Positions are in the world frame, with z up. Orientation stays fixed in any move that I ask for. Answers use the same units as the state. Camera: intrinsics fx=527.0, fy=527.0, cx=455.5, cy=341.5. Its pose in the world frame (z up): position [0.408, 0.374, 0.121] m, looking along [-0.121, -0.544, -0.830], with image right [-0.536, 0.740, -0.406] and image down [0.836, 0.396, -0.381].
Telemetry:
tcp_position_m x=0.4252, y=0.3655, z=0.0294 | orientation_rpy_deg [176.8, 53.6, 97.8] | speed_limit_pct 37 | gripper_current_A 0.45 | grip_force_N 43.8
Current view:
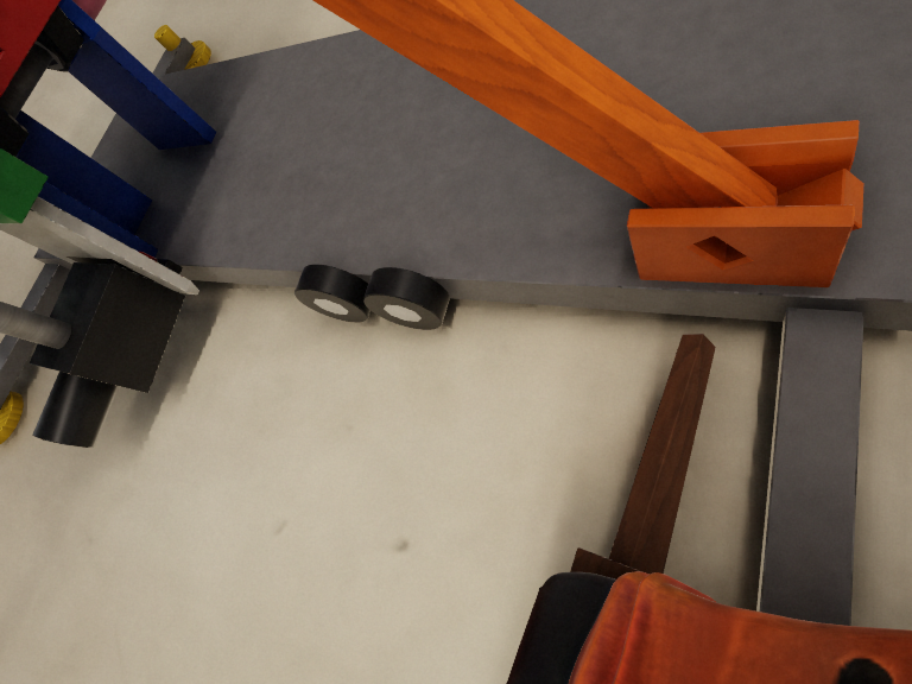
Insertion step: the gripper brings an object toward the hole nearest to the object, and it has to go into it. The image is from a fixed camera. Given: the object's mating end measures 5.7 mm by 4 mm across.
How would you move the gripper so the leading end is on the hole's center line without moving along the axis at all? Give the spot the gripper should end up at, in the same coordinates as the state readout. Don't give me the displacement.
x=0.4247, y=0.3670, z=0.0310

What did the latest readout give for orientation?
[176.8, 53.6, 97.8]
